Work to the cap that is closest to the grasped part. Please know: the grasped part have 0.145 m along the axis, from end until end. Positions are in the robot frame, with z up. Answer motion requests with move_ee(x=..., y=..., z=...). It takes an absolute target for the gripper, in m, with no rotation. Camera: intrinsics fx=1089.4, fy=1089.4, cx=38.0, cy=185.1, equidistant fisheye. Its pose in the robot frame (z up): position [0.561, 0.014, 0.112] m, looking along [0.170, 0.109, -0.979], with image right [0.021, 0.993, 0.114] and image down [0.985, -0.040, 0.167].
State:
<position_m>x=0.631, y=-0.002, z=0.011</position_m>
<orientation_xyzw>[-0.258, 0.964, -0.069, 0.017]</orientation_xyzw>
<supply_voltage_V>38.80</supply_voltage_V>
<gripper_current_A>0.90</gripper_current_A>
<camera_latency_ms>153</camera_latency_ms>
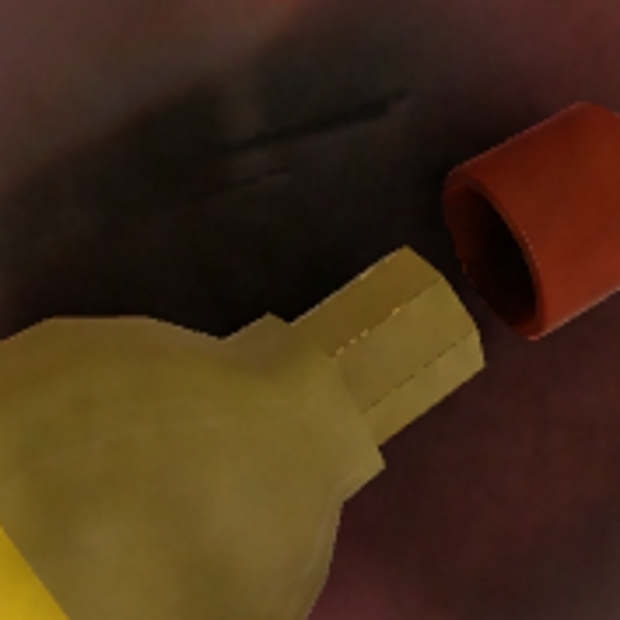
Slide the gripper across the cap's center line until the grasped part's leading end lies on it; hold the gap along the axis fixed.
move_ee(x=0.630, y=-0.002, z=0.008)
